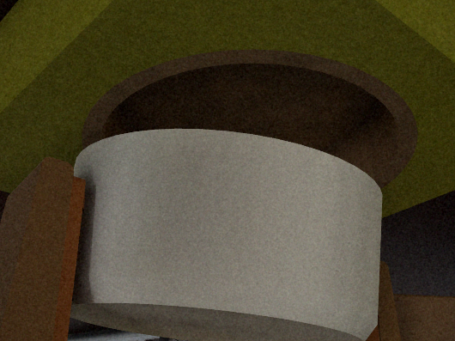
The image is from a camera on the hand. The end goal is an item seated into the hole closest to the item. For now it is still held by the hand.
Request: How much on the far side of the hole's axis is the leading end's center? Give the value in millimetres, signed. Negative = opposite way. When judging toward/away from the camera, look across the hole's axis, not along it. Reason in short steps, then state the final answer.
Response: Leading end at (229, 192), hole at (250, 156)
Gap along the axis ≈ 8.6 mm
Pushed straight in, it lands at (229, 148)
Its miss has a component of 7.4 px towards the camera
Scale that way ≈ 2.85 px/mm
Offset = 7.4 / 2.85 = 2.6 mm
Final answer: -2.6
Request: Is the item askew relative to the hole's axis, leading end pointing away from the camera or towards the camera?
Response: Towards
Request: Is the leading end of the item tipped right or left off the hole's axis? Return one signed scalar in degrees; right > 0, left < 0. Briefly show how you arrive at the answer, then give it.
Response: Leading end at (229, 192)
20 mm back along its center line: (215, 309)
If it were straight, that would be at (228, 306)
The difference has a component of 14.2 px left
At about 6.31 px/mm, that's 14.2 / 6.31 = 2.3 mm
Its tail end leans asin(2.3 / 20) = 7° that way, so its leading end points right
Final answer: 7
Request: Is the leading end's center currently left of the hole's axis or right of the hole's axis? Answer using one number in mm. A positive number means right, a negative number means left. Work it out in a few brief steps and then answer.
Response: Leading end at (229, 192), hole at (250, 156)
Gap along the axis ≈ 8.6 mm
Pushed straight in, it lands at (229, 148)
Its miss has a component of 21.1 px left
Scale that way ≈ 5.62 px/mm
Offset = 21.1 / 5.62 = 3.8 mm
Final answer: -3.8
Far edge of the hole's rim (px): (248, 217)
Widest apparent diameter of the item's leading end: 309 px
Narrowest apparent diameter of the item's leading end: 99 px
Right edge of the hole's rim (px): (396, 155)
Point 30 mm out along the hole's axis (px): (252, 319)
